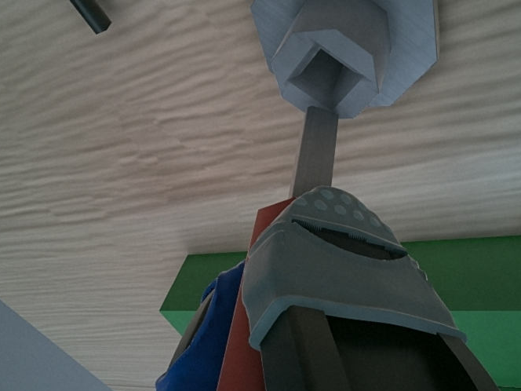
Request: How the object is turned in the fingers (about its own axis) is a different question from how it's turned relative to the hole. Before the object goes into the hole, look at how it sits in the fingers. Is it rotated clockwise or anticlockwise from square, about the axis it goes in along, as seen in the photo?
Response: It's rotated anticlockwise from square.
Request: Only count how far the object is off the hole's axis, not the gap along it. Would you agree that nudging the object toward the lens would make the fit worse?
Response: No
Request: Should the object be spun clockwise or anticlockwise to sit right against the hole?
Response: clockwise
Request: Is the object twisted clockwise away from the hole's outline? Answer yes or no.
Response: No
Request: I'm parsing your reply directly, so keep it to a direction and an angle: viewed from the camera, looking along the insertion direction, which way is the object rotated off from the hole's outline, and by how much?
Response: counterclockwise 19°
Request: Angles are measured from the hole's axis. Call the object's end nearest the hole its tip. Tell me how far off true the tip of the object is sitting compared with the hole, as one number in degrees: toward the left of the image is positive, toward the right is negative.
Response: 8°
